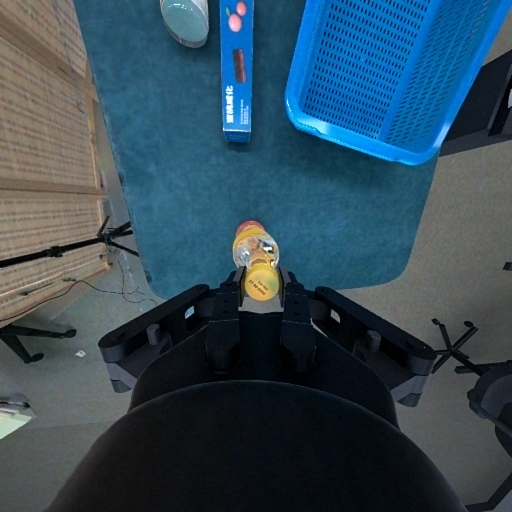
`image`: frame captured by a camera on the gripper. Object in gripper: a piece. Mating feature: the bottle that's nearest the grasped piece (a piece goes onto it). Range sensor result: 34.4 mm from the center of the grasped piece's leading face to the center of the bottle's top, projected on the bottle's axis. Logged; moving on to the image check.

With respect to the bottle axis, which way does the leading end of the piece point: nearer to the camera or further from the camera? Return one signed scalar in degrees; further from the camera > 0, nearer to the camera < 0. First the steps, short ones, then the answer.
Leading end at (262, 277)
10 mm back along its center line: (261, 282)
If it were straight, that would be at (263, 282)
The difference has a component of 0.3 px nearer to the camera
At about 1.01 px/mm, that's 0.3 / 1.01 = 0.3 mm
Its back end leans asin(0.3 / 10) = 2° that way, so its leading end points further from the camera
So: 2
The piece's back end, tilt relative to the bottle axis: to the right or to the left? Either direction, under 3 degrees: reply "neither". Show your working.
Leading end at (262, 277)
10 mm back along its center line: (261, 282)
If it were straight, that would be at (263, 282)
The difference has a component of 1.3 px to the left
At about 1.12 px/mm, that's 1.3 / 1.12 = 1.2 mm
Its back end leans asin(1.2 / 10) = 7° that way, so its leading end points to the right
So: left
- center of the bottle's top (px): (259, 267)
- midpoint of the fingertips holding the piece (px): (261, 278)
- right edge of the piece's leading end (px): (277, 274)
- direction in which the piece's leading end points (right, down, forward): [0.05, -0.30, 0.95]
